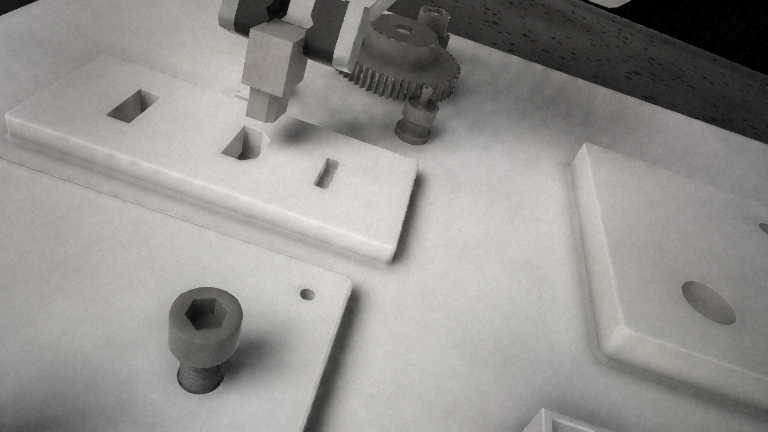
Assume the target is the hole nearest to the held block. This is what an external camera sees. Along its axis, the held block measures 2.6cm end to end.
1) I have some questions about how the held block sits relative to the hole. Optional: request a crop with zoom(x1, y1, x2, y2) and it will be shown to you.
zoom(180, 0, 390, 210)
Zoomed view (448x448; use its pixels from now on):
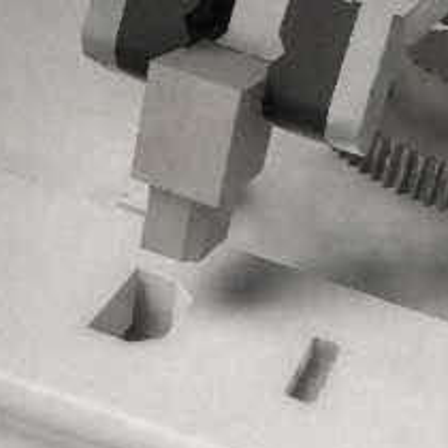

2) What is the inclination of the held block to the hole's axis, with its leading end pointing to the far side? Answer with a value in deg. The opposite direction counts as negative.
-9

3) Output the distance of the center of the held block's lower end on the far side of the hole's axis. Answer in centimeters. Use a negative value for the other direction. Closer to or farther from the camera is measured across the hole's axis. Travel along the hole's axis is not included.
+0.3

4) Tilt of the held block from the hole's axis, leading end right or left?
Left

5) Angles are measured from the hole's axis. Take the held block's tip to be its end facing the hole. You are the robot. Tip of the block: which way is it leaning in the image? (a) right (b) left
b
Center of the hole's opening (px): (145, 306)
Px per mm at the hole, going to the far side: 3.8
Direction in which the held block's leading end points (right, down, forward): [-0.28, 0.83, 0.48]
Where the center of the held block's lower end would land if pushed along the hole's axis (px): (177, 301)
